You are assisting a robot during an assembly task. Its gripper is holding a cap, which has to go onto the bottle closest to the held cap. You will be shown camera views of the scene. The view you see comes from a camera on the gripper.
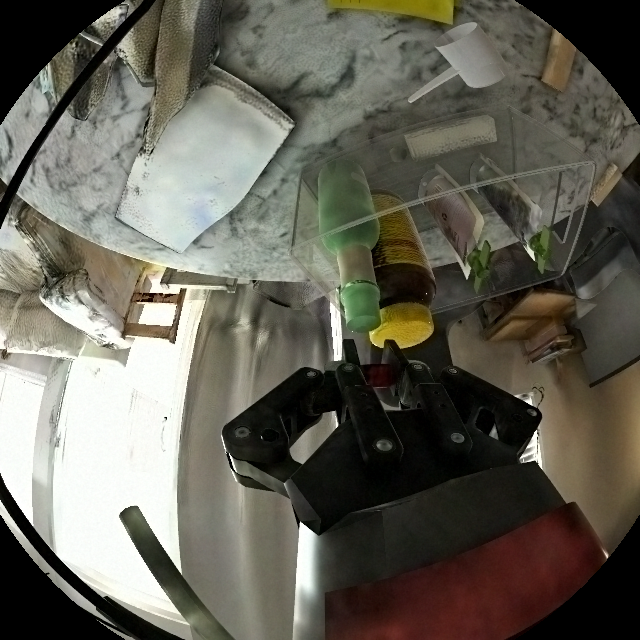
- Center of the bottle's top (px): x=364, y=324
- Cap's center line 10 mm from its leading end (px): x=372, y=382
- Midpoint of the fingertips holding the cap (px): x=366, y=351
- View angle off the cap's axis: 85 degrees
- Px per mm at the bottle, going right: 1.6
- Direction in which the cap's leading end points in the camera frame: [0.00, -0.96, 0.27]

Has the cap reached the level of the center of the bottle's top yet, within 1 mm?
No
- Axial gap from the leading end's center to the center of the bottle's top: 23 mm
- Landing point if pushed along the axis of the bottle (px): x=367, y=331

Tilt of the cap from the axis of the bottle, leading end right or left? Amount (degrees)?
4 degrees right

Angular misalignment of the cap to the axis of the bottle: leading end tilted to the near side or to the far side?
Near side

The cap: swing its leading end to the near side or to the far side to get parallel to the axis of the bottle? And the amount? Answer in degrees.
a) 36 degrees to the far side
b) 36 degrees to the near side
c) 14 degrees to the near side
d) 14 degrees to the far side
d

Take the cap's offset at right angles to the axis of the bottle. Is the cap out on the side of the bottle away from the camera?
Yes

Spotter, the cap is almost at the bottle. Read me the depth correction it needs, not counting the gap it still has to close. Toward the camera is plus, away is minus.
+10 mm
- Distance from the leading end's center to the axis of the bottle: 10 mm
